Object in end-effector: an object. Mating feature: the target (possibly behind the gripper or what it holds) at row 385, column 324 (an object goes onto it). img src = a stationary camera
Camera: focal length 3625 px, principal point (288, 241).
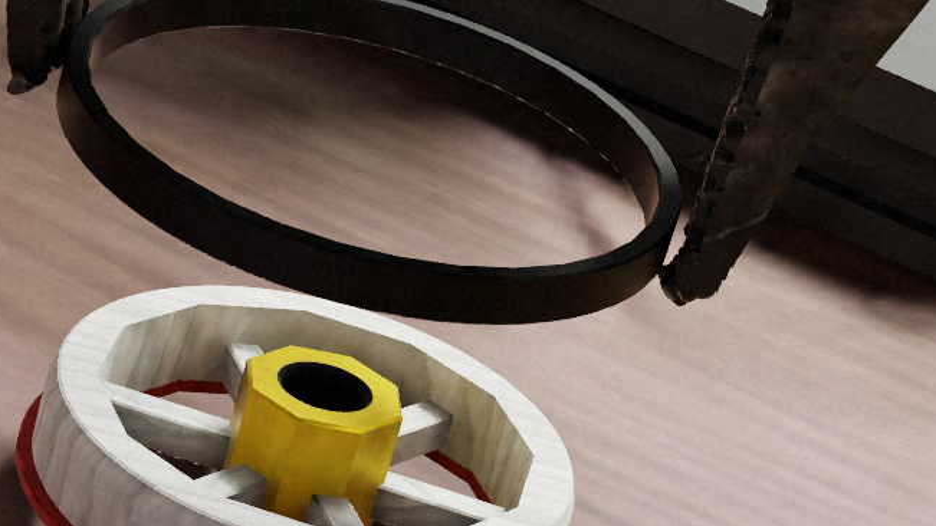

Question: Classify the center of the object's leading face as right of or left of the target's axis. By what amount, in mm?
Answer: 2.6 mm left

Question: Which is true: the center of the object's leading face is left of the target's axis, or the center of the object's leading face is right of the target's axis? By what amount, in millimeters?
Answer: 2.6 mm left

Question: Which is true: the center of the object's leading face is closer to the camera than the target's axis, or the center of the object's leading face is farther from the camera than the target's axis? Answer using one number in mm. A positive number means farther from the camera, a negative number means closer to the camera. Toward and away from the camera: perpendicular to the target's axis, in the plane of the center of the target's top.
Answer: -10.4

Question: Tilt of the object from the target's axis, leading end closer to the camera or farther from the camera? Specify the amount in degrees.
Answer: 1 deg farther

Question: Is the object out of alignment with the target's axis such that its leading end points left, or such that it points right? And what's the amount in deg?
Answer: 0 deg

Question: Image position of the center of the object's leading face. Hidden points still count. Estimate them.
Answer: (364, 162)

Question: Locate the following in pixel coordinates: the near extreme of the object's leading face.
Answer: (324, 300)

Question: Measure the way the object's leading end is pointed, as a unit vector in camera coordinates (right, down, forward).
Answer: [-0.24, 0.86, 0.45]

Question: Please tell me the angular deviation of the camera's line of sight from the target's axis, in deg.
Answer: 63

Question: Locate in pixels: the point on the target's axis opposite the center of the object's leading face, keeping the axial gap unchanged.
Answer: (395, 134)

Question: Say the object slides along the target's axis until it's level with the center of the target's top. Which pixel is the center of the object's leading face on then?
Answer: (293, 418)
